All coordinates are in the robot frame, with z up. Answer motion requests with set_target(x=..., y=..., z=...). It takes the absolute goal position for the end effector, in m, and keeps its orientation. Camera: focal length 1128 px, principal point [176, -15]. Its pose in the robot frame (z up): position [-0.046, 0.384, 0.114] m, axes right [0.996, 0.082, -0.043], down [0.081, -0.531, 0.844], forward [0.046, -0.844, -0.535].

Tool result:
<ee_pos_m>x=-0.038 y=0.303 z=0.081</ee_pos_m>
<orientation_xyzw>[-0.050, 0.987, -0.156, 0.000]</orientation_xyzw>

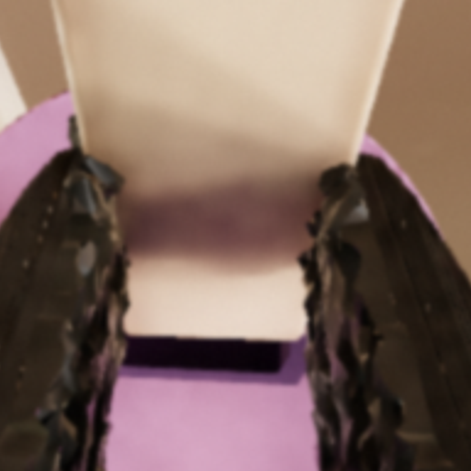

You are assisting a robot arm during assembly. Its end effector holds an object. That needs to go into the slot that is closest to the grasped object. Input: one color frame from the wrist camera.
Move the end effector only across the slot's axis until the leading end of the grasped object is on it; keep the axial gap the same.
set_target(x=-0.042, y=0.303, z=0.078)
